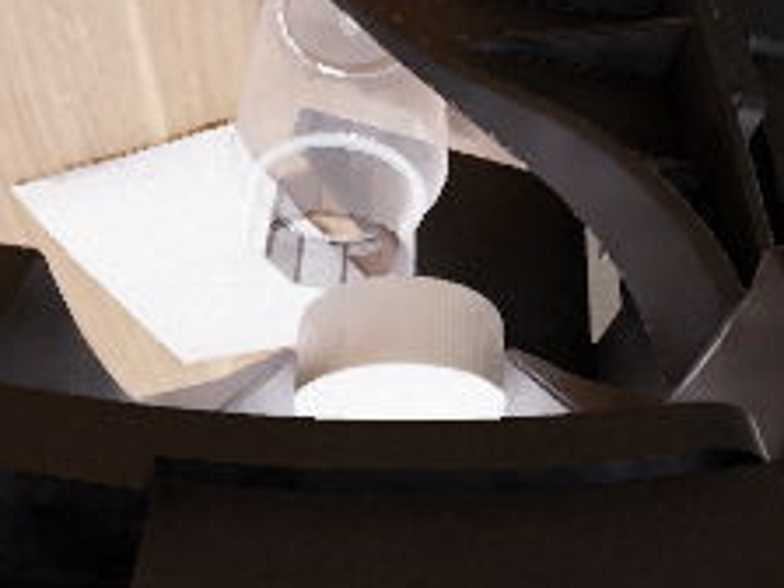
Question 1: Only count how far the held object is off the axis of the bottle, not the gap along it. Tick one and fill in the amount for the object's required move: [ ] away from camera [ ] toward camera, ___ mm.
Toward camera, 4 mm
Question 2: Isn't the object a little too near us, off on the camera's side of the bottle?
No
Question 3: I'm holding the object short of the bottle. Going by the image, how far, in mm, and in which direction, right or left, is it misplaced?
14 mm, right
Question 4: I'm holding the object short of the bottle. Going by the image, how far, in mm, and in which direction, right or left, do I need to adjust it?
14 mm, left
